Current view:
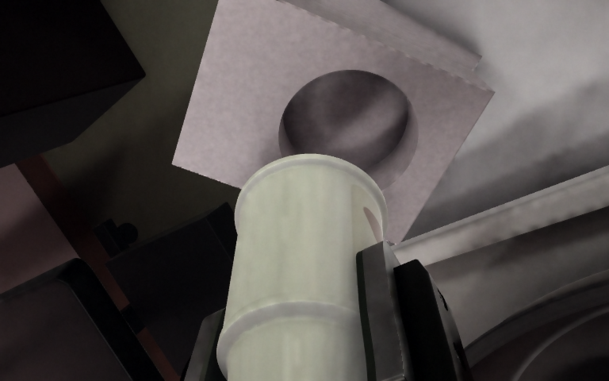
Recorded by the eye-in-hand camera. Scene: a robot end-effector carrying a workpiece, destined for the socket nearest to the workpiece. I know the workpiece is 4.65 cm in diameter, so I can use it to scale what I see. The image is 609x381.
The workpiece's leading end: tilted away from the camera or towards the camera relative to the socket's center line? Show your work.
If it were straight, the workpiece would be seen about 33° from end-on
It's seen about 37° from end-on
Its tail end leans 37 - 33 = 4° away from the camera, so its leading end points towards the camera
So: towards
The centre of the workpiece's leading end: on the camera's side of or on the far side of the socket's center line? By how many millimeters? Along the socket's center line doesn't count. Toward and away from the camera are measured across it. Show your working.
Leading end at (311, 219), socket at (347, 139)
Gap along the axis ≈ 28.0 mm
Pushed straight in, it lands at (312, 176)
Its miss has a component of 35.7 px away from the camera
Scale that way ≈ 2.57 px/mm
Offset = 35.7 / 2.57 = 13.9 mm
So: 13.9 mm to the far side
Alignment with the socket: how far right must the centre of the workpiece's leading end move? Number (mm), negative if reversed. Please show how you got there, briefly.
Leading end at (311, 219), socket at (347, 139)
Gap along the axis ≈ 28.0 mm
Pushed straight in, it lands at (312, 176)
Its miss has a component of 36.6 px left
Scale that way ≈ 2.84 px/mm
Offset = 36.6 / 2.84 = 12.9 mm
So: +12.9
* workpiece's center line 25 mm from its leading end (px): (308, 277)
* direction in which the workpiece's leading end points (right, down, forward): [0.04, -0.56, 0.83]
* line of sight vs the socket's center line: 23°
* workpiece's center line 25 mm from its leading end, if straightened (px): (309, 271)
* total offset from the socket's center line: 19.0 mm
